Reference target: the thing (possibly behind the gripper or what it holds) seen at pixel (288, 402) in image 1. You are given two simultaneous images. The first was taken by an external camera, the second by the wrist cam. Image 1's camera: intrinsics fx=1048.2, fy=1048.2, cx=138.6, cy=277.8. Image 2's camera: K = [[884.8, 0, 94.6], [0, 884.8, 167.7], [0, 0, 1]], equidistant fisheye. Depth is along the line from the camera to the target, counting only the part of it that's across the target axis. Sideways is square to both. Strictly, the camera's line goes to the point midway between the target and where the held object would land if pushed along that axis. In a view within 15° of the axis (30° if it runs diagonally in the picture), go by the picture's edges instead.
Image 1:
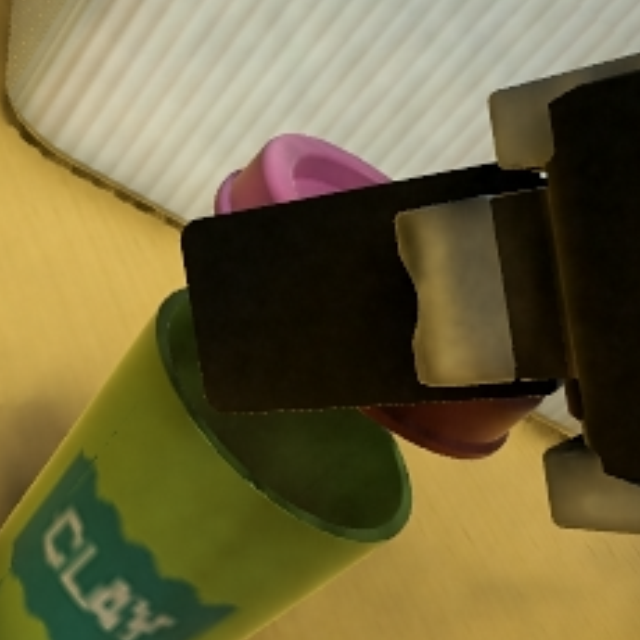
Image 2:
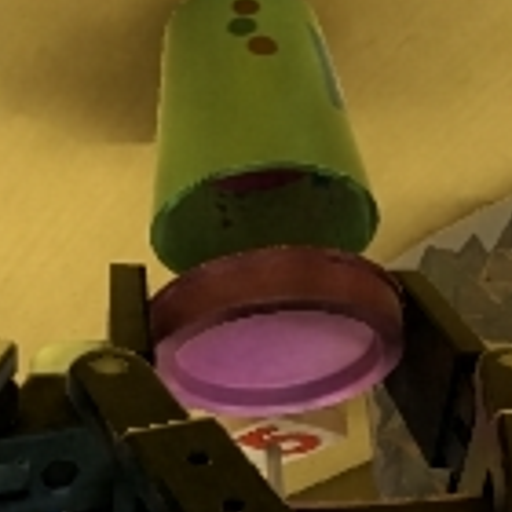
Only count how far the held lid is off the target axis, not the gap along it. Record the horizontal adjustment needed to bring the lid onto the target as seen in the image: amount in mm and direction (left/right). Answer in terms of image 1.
2.2 mm right
